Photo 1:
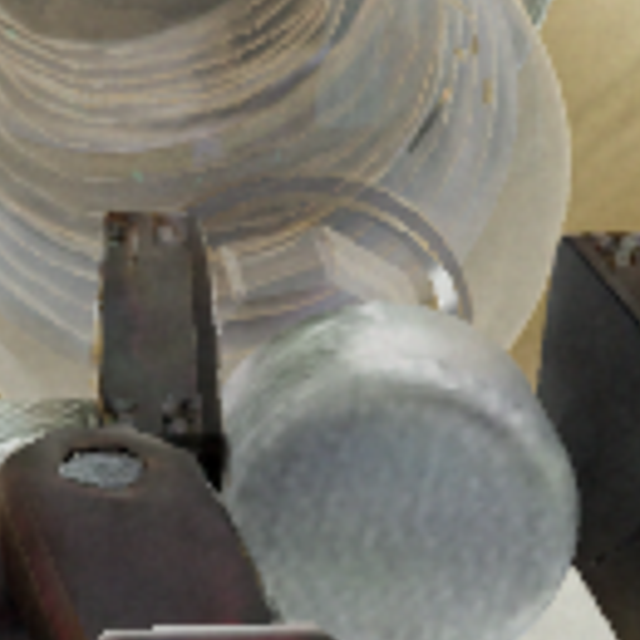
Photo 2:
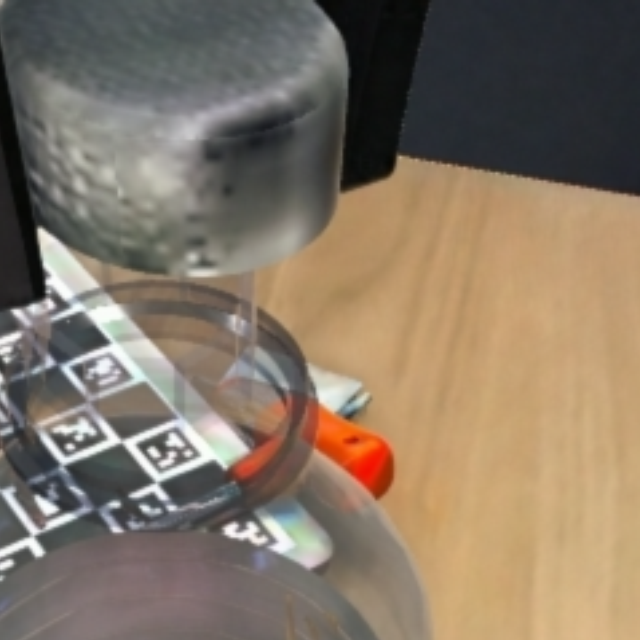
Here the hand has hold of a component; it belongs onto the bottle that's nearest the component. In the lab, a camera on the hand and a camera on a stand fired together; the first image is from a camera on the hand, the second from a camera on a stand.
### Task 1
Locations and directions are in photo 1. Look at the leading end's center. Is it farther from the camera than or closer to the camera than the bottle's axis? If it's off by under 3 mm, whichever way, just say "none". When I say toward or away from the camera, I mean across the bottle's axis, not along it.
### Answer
none

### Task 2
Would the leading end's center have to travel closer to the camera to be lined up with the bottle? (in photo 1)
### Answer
yes

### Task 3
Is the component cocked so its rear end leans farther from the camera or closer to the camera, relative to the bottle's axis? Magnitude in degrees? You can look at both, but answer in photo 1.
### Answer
1° farther

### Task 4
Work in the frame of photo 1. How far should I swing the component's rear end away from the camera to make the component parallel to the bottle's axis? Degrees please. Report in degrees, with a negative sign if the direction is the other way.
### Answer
-1

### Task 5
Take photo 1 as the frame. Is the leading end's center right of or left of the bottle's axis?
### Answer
right

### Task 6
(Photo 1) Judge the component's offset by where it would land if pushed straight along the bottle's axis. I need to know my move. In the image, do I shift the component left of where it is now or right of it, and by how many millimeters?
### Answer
Left of it, 3.2 mm
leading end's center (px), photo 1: [372, 461]
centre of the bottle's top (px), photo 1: [304, 390]
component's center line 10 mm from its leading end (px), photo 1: [397, 537]
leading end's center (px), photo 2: [176, 172]
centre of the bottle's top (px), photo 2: [138, 290]
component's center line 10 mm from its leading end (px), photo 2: [177, 47]
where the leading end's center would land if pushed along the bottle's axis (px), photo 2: [176, 280]
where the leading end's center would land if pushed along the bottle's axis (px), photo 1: [350, 395]
